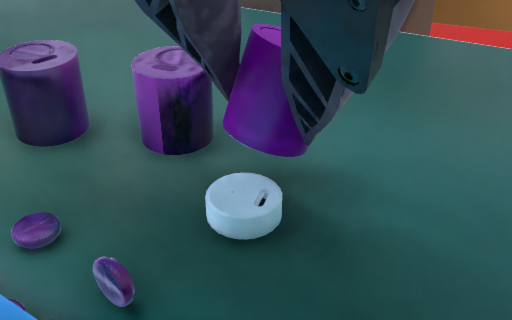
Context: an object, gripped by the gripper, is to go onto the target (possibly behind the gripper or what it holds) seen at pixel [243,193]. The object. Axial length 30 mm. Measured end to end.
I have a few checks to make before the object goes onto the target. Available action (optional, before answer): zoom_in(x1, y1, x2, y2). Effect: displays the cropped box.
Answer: zoom_in(170, 50, 360, 240)
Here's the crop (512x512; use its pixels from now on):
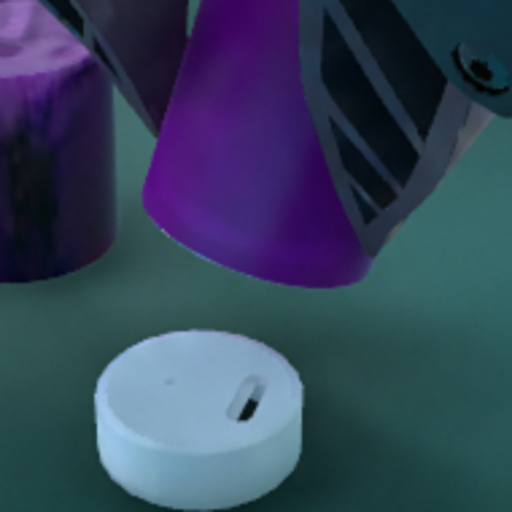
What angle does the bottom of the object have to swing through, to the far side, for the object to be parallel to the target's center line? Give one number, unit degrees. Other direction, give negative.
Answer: 8
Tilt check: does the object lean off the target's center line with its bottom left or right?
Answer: Left
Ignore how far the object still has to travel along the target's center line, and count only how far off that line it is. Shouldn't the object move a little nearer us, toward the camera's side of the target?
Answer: Yes
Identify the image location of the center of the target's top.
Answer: (199, 387)
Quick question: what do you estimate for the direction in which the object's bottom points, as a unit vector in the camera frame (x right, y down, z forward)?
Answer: [-0.30, 0.86, 0.41]
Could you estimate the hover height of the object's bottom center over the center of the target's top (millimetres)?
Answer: 12.6 mm
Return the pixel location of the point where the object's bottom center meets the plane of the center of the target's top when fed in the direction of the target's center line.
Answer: (255, 321)
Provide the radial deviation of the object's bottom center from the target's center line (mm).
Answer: 14.4 mm
